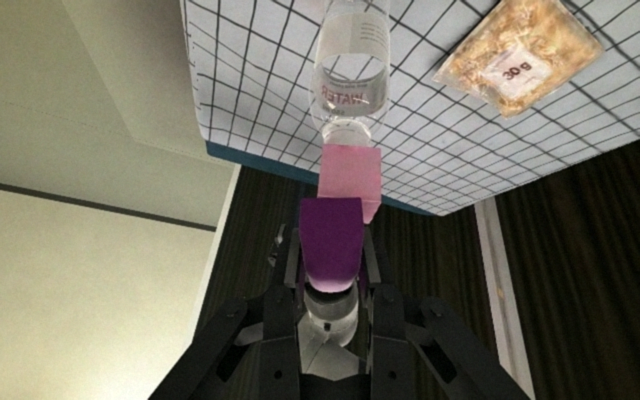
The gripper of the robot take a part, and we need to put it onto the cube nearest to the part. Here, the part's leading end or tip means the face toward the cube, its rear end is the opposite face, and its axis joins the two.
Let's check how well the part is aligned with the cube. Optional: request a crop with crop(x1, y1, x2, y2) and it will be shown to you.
crop(260, 200, 410, 350)
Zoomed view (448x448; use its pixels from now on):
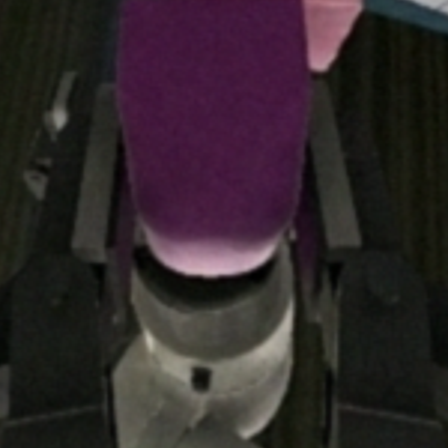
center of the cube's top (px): [257, 36]
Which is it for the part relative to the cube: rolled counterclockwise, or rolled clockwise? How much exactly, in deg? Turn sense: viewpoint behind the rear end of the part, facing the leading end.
counterclockwise, 1 degree
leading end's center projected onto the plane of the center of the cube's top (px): [214, 46]
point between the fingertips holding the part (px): [212, 139]
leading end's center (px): [212, 66]
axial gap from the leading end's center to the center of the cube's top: 4.2 mm
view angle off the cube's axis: 68 degrees
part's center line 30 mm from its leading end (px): [215, 216]
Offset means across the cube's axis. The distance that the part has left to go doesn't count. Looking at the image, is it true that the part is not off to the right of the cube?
Yes
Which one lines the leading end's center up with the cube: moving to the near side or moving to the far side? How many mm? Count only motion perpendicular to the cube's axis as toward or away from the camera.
near side, 8.1 mm
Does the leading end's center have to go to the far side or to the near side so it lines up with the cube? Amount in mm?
near side, 8.1 mm
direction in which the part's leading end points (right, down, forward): [0.00, -0.88, 0.48]
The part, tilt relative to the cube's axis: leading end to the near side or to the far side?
far side
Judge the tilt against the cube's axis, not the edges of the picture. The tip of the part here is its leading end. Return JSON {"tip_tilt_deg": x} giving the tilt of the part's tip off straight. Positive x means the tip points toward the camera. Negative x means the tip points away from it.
{"tip_tilt_deg": -4}
